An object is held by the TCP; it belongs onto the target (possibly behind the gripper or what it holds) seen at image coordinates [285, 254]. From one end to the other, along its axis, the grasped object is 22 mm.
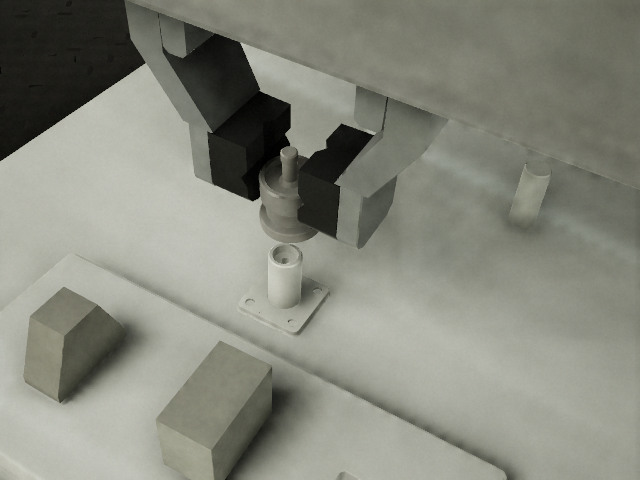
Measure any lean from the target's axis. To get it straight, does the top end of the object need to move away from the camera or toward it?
Away

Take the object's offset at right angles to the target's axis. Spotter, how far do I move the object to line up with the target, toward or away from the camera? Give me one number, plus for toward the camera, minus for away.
+2.0 mm

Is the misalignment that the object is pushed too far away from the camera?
Yes

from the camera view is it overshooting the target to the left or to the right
to the right

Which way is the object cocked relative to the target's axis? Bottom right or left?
right

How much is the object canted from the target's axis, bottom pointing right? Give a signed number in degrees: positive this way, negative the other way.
+3

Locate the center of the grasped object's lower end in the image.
x=291, y=219

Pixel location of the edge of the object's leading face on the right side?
x=323, y=219

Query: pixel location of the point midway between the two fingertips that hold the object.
x=293, y=200

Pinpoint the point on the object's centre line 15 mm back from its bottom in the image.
x=290, y=174

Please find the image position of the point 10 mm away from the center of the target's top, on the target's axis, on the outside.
x=286, y=224

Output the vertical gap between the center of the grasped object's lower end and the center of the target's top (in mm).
9.6

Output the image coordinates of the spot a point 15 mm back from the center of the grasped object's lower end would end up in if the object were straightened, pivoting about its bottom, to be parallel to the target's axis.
x=293, y=169

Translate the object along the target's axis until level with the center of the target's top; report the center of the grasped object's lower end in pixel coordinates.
x=290, y=248

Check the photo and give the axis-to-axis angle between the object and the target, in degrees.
7

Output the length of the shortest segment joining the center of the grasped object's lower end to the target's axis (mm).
2.3
